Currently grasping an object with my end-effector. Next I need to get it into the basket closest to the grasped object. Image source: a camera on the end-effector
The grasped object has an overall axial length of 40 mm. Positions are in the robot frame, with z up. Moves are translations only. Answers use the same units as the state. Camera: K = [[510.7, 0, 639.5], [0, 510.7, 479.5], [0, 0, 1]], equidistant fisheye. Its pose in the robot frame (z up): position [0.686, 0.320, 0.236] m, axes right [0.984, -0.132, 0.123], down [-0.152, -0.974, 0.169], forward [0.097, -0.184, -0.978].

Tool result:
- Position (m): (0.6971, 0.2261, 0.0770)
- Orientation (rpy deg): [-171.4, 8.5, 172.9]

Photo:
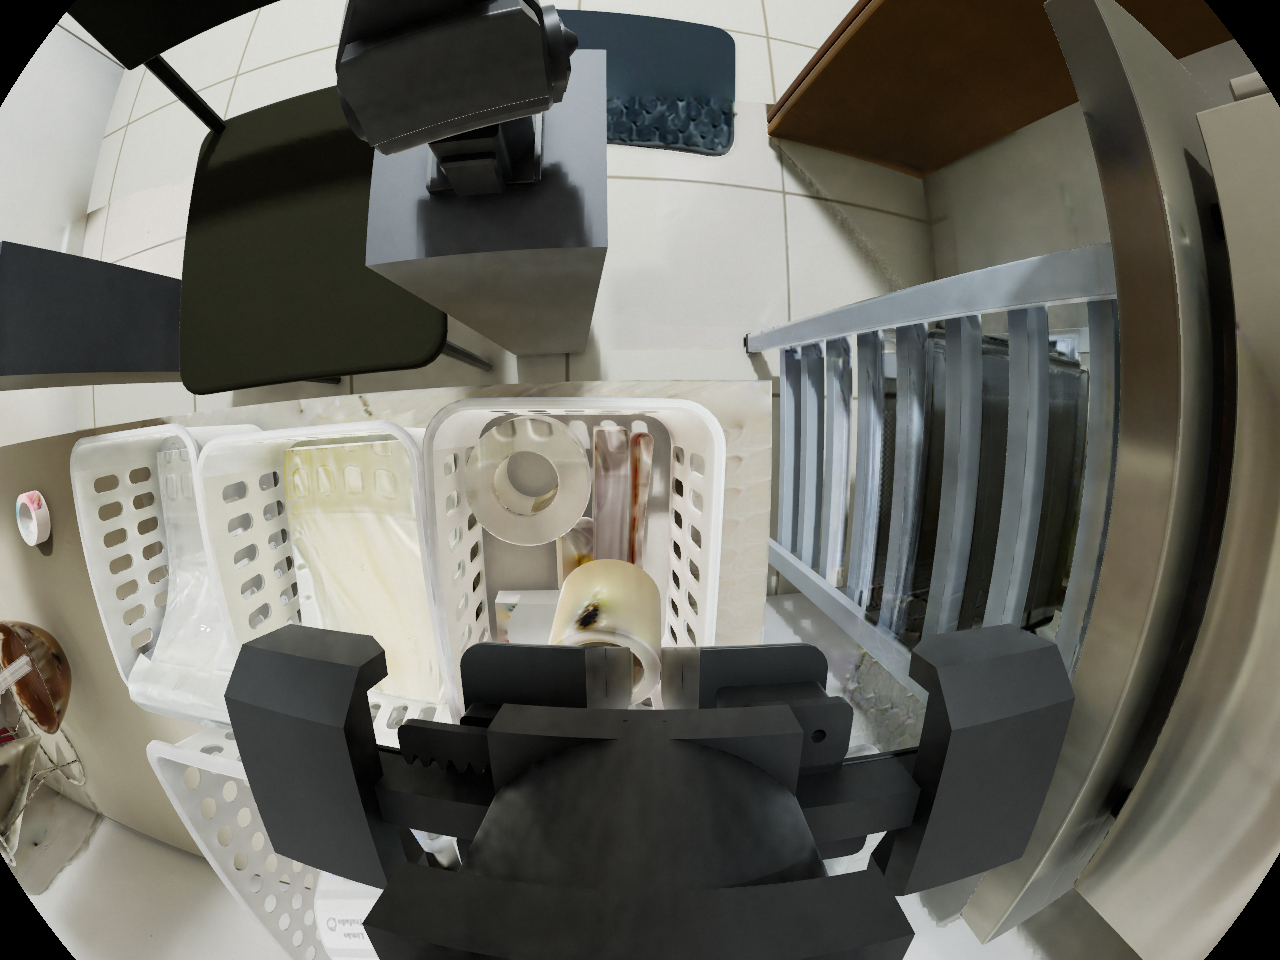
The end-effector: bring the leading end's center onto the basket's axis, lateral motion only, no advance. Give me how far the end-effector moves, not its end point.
(-0.0139, 0.0005, 0.0000)

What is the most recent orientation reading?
[-171.4, 8.5, 172.9]

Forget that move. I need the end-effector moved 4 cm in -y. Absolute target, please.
(0.6971, 0.1861, 0.0770)
